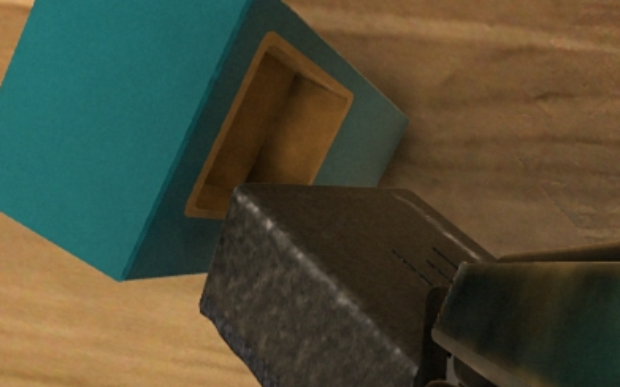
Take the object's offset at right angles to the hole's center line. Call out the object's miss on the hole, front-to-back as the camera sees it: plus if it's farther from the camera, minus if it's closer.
-1.9 mm
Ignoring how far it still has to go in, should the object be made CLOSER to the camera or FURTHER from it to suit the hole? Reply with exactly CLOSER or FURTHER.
FURTHER
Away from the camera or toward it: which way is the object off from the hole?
toward
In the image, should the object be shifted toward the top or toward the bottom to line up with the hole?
Toward the top
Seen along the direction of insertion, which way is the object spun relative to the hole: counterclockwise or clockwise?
It's spun counterclockwise.
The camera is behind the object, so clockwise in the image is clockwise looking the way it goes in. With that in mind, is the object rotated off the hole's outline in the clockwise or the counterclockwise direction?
It's rotated off in the counterclockwise direction.
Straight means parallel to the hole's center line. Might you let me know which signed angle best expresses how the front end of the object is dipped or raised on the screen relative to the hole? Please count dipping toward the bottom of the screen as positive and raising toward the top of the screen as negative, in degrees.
-10°
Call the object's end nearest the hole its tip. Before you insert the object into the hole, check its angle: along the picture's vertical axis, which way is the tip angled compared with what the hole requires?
Up
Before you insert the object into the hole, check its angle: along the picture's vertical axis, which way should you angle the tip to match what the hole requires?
Down
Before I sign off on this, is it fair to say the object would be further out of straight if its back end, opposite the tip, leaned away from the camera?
No
